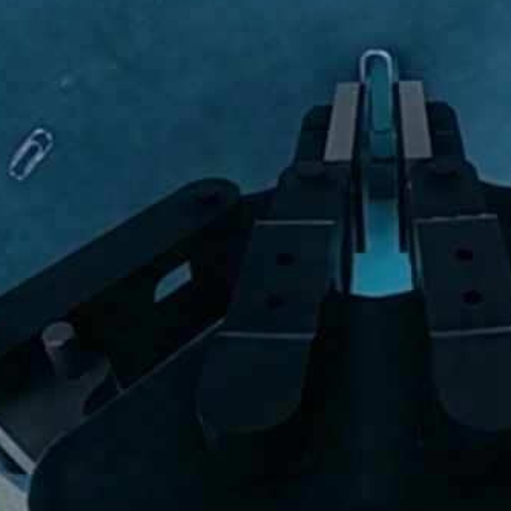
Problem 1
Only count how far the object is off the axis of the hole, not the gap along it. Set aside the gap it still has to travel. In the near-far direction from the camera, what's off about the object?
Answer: It's too near the camera.
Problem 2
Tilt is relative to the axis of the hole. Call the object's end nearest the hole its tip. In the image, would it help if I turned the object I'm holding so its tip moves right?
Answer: No
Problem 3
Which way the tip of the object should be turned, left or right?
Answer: It should be turned to the left.
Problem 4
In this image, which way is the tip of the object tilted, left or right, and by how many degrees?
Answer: Right, 4 degrees
